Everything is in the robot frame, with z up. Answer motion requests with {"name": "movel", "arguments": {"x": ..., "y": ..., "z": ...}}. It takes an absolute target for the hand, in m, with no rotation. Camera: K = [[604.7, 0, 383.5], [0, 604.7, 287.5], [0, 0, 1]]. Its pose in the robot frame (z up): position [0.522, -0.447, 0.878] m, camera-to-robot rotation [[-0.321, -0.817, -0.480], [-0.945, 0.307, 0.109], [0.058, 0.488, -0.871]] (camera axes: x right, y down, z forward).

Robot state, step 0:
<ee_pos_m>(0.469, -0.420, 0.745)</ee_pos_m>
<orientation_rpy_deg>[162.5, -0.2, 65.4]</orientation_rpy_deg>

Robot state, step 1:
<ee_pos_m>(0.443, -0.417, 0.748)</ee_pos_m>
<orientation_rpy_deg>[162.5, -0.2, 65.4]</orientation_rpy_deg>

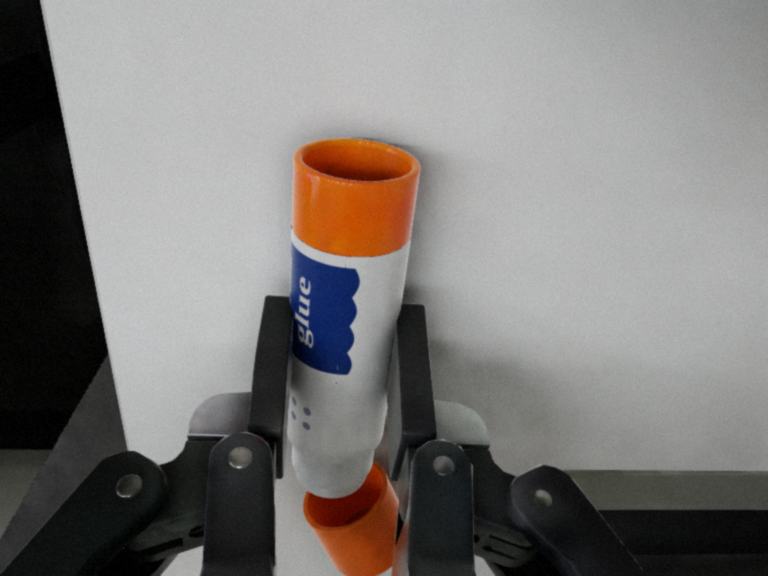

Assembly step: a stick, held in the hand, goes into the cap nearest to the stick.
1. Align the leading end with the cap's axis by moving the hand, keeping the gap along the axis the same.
{"name": "movel", "arguments": {"x": 0.443, "y": -0.417, "z": 0.748}}
